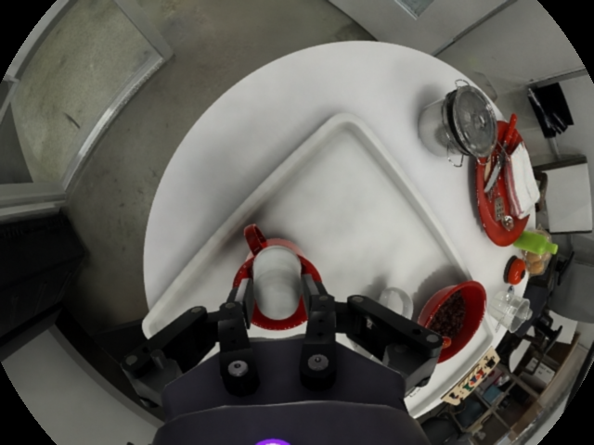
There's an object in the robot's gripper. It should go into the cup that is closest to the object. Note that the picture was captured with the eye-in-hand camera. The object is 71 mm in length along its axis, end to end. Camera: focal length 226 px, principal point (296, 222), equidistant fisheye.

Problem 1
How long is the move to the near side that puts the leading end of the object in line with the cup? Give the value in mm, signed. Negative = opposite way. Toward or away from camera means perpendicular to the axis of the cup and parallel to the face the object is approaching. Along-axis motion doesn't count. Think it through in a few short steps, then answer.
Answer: Leading end at (277, 268), cup at (278, 294)
Gap along the axis ≈ 1.8 mm
Pushed straight in, it lands at (277, 267)
Its miss has a component of 27.6 px to the near side
Scale that way ≈ 0.93 px/mm
Offset = 27.6 / 0.93 = 29.7 mm
So: -29.7
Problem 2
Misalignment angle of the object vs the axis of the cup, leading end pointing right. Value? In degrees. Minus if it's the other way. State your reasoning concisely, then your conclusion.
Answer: Leading end at (277, 268)
50 mm back along its center line: (277, 291)
If it were straight, that would be at (278, 290)
The difference has a component of 0.5 px left
At about 1.36 px/mm, that's 0.5 / 1.36 = 0.4 mm
Its tail end leans asin(0.4 / 50) = 0° that way
So: 0
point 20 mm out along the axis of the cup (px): (278, 304)
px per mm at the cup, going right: 1.0
